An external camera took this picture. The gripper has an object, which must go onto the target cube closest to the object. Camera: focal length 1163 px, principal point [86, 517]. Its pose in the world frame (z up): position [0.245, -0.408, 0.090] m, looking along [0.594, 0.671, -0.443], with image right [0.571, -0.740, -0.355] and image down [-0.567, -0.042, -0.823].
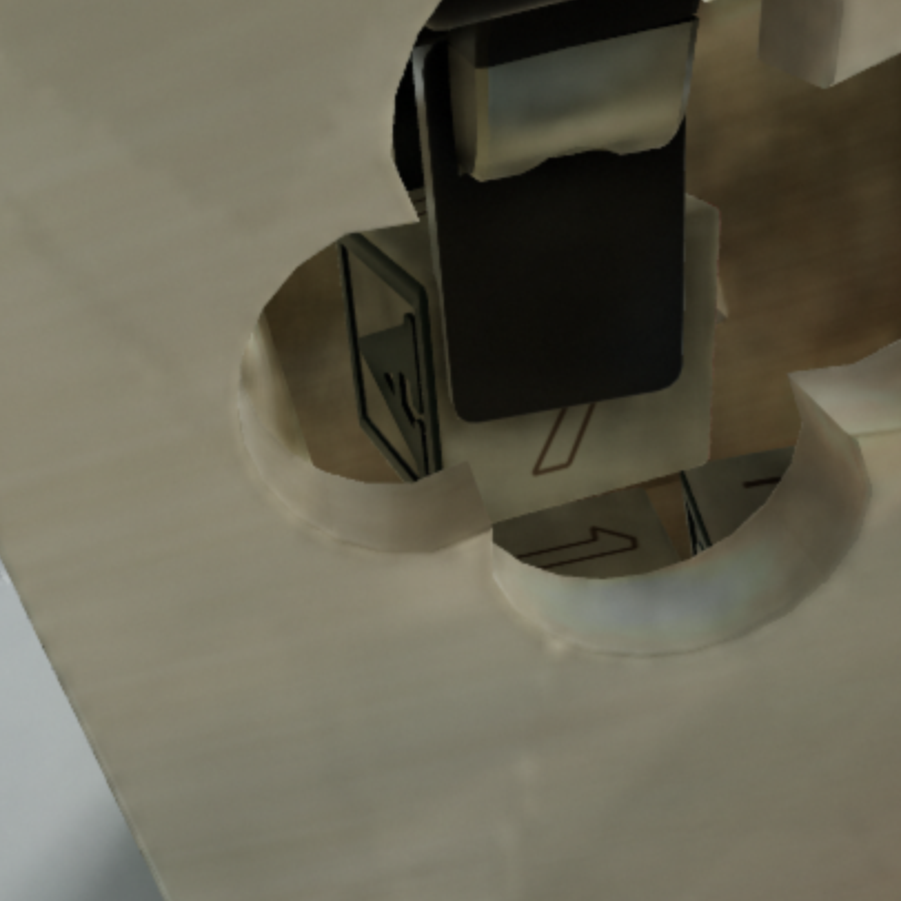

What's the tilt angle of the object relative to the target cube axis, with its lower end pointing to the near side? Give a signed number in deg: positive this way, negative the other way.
-1.3
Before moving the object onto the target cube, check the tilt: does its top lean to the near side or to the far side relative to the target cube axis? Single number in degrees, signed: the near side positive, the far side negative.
+1.3
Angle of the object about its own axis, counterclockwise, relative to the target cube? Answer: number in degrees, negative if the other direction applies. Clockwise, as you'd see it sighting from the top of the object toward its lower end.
+15.9
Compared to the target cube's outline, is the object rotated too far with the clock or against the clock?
against
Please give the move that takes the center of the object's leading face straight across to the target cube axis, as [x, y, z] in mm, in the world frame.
[0.0, -0.3, 0.0]
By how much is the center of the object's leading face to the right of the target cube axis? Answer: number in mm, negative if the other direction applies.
-0.3
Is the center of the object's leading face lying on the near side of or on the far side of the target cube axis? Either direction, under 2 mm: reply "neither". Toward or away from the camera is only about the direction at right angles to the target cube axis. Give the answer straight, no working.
neither
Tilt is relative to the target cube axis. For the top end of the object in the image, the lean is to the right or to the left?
right
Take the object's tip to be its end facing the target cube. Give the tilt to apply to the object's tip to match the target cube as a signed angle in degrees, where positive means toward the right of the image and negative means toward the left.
+7.8°
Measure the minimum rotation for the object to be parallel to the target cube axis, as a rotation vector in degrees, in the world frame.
[-8, -2, 0]
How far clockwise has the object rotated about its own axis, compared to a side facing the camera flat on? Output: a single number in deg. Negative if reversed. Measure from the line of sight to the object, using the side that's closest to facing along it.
-23.6
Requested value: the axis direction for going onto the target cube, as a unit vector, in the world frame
[0.00, 0.00, -1.00]
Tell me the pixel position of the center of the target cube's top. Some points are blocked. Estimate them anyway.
[549, 568]
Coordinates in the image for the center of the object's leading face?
[519, 445]
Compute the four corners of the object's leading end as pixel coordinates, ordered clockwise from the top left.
[357, 428], [581, 366], [713, 466], [444, 540]
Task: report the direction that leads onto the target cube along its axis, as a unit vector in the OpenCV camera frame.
[0.36, 0.82, 0.44]
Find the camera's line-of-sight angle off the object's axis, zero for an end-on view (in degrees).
59.5 degrees
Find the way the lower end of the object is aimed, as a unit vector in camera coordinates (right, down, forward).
[0.23, 0.83, 0.51]
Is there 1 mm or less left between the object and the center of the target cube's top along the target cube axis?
No
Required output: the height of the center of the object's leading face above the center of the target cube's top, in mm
18.6 mm
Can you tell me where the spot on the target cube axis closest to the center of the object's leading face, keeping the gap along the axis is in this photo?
[522, 445]
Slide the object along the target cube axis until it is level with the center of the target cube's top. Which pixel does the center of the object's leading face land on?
[546, 568]
